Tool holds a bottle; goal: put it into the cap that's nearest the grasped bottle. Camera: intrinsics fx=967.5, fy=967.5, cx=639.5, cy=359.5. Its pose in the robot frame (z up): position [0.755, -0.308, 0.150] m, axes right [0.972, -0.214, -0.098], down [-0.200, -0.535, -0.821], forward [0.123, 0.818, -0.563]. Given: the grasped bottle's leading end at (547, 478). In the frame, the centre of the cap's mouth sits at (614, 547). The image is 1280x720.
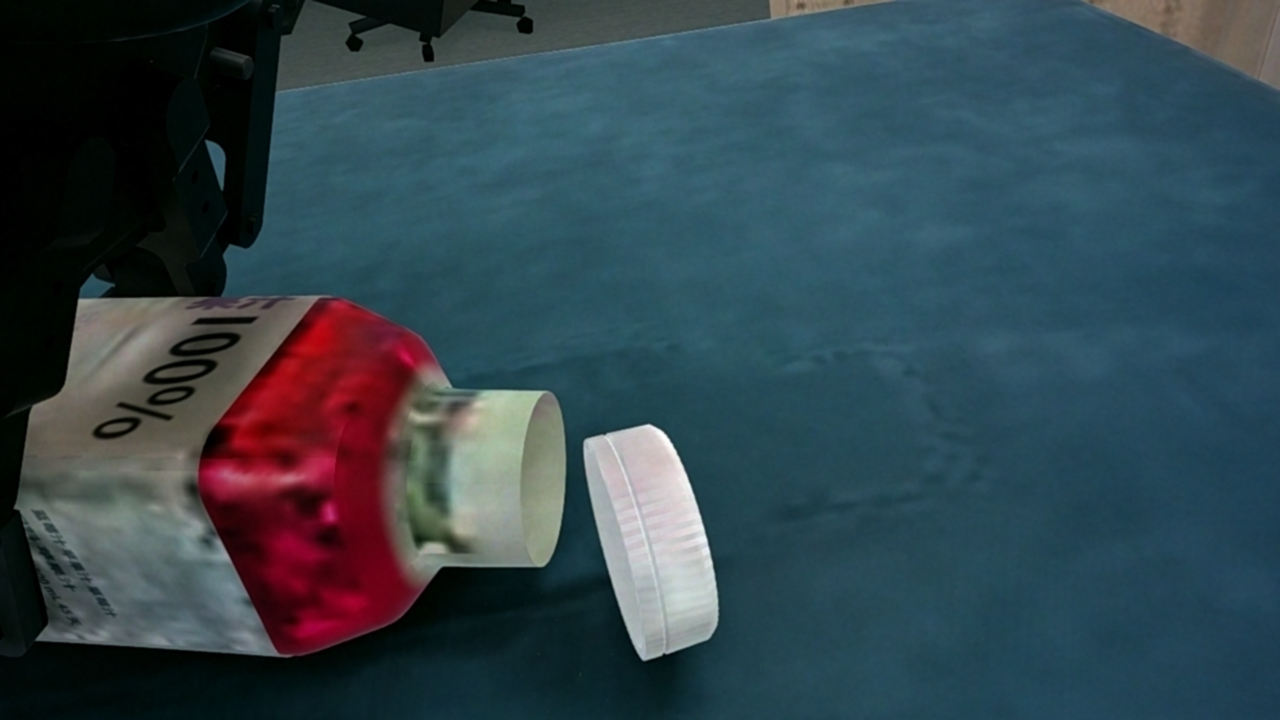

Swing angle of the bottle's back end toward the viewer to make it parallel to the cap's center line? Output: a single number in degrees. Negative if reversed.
18
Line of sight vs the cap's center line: 84 degrees
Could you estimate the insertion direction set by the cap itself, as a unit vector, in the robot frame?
[1.00, 0.06, 0.00]
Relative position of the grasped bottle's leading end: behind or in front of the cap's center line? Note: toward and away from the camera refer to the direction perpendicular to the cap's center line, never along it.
Behind
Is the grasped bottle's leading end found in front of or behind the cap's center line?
Behind
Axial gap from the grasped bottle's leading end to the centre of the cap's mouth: 8 mm
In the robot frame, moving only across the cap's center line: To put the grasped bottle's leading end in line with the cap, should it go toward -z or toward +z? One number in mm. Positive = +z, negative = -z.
-1
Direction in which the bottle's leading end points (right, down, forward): [0.98, 0.00, -0.18]
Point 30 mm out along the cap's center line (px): (443, 594)
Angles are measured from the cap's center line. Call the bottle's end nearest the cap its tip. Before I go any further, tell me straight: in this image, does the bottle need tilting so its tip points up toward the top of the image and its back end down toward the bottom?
Yes
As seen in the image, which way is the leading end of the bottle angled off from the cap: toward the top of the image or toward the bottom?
bottom
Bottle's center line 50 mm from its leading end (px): (304, 473)
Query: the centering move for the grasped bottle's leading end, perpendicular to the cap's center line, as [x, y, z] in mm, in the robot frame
[1.2, -21.3, -1.1]
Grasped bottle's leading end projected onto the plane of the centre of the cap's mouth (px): (585, 468)
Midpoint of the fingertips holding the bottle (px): (81, 509)
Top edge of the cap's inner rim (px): (589, 449)
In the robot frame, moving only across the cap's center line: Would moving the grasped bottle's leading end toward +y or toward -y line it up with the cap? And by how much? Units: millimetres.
-y, 21 mm
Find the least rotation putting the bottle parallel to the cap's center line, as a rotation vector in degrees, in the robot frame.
[0, 0, 24]
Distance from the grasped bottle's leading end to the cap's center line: 21 mm
